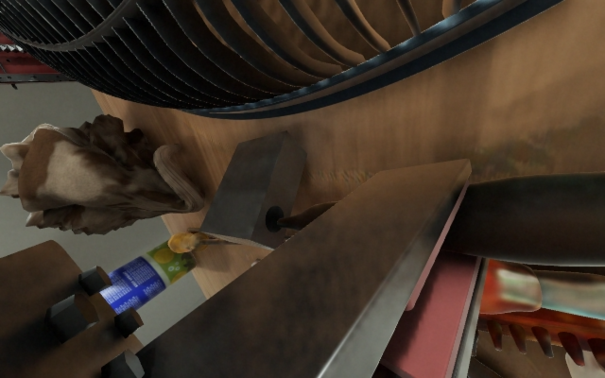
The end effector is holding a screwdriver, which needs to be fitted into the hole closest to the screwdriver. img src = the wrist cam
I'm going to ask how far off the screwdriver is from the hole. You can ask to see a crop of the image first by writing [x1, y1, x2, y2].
[240, 170, 340, 270]
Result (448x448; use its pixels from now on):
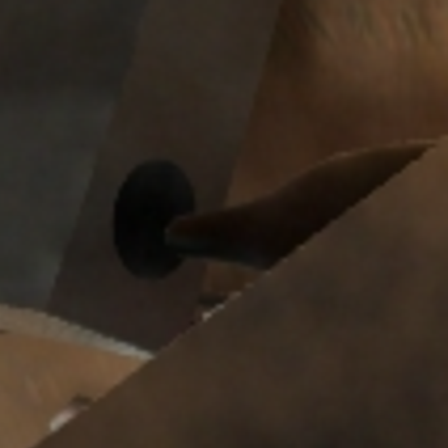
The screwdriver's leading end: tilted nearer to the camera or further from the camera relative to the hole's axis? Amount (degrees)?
Further, 10°
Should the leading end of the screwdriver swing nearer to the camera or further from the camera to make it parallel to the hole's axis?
Nearer
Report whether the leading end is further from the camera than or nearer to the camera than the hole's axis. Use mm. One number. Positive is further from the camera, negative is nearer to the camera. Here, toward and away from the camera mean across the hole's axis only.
+3
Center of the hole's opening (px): [156, 219]
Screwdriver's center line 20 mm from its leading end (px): [296, 234]
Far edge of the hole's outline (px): [196, 222]
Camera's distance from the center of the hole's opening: 10.8 cm
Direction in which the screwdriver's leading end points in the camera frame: [-0.70, 0.13, 0.70]
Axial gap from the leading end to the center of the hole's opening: 0 mm
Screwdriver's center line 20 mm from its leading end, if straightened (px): [316, 248]
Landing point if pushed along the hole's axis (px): [174, 236]
